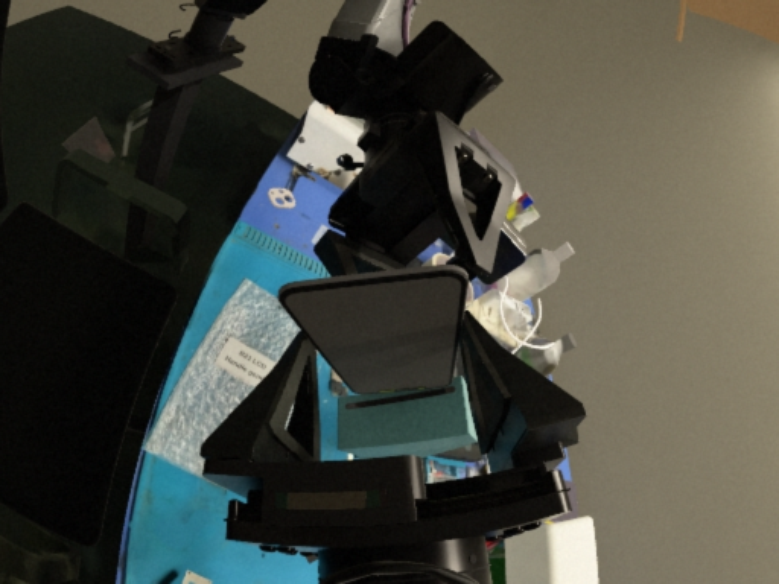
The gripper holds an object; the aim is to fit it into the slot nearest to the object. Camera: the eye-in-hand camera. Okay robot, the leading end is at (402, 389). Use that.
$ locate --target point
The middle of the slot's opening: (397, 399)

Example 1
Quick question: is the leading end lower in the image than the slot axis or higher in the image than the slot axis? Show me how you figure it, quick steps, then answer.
Leading end at (402, 389), slot at (397, 399)
Gap along the axis ≈ 7.9 mm
Pushed straight in, it lands at (406, 392)
Its miss has a component of 5.5 px toward the top of the picture
Scale that way ≈ 1.27 px/mm
Offset = 5.5 / 1.27 = 4.3 mm
Final answer: Higher

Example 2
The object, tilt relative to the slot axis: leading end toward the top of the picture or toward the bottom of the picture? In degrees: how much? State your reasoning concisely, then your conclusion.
Leading end at (402, 389)
50 mm back along its center line: (395, 367)
If it were straight, that would be at (374, 364)
The difference has a component of 4.3 px toward the bottom of the picture
At about 1.55 px/mm, that's 4.3 / 1.55 = 2.8 mm
Its tail end leans asin(2.8 / 50) = 3° that way, so its leading end points toward the top of the picture
Final answer: Up, 3°

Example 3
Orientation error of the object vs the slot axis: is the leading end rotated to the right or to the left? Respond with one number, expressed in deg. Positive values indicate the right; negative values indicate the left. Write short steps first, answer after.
Leading end at (402, 389)
50 mm back along its center line: (395, 367)
If it were straight, that would be at (374, 364)
The difference has a component of 20.3 px to the right
At about 1.58 px/mm, that's 20.3 / 1.58 = 12.8 mm
Its tail end leans asin(12.8 / 50) = 15° that way, so its leading end points to the left
Final answer: -15

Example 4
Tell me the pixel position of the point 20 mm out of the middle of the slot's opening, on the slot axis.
(387, 391)

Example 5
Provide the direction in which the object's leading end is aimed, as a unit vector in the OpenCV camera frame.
[0.12, 0.52, 0.84]
